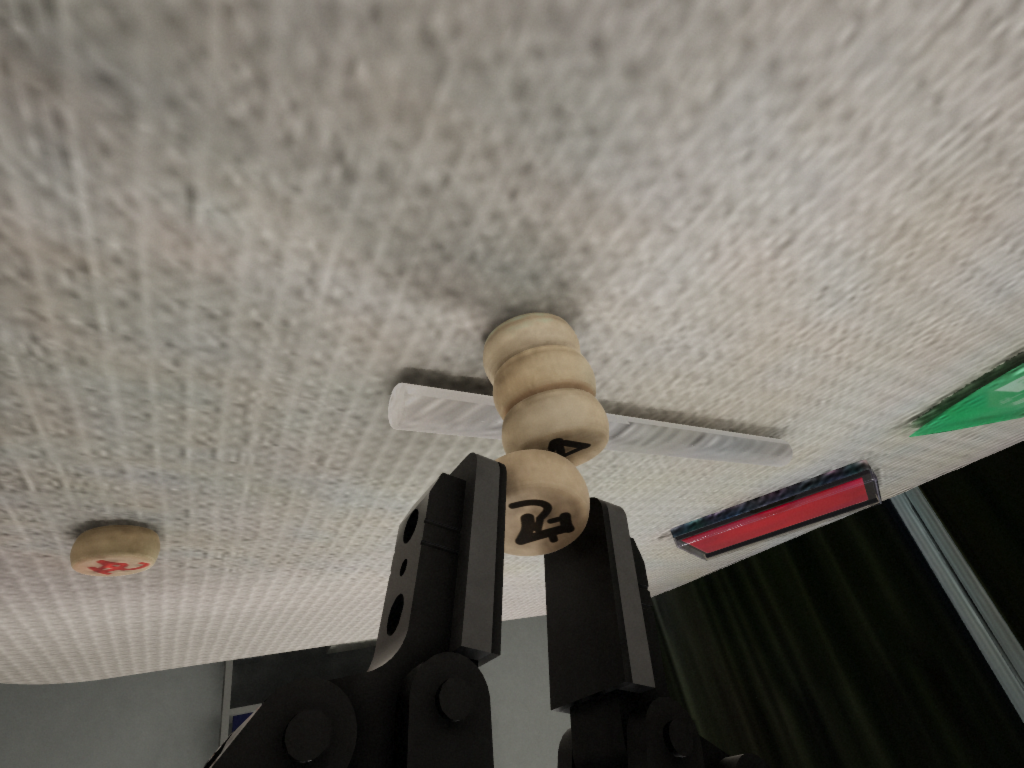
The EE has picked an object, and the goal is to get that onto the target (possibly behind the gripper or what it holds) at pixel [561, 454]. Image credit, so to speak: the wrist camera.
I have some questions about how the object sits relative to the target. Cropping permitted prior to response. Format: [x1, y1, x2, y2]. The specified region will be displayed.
[350, 320, 630, 600]
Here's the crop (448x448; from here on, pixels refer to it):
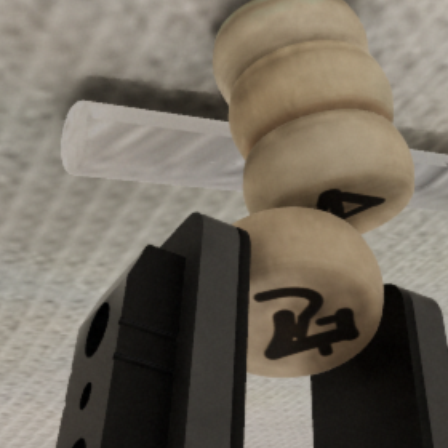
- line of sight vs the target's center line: 67.1°
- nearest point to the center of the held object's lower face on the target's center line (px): [347, 249]
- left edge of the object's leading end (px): [202, 280]
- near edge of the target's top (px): [331, 179]
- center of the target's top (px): [337, 214]
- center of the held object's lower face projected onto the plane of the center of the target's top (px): [276, 227]
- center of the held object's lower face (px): [284, 263]
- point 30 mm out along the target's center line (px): [397, 429]
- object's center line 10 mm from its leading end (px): [292, 320]
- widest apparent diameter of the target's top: 162 px
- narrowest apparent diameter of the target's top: 64 px
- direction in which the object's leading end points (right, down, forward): [-0.07, -0.59, 0.80]
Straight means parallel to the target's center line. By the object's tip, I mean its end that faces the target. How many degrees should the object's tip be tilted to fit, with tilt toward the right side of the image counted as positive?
-3.5°
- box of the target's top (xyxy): [258, 174, 416, 249]
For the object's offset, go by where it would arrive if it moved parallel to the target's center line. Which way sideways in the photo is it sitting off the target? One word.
left
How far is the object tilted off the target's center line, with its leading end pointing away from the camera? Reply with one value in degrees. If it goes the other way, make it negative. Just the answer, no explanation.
22.0
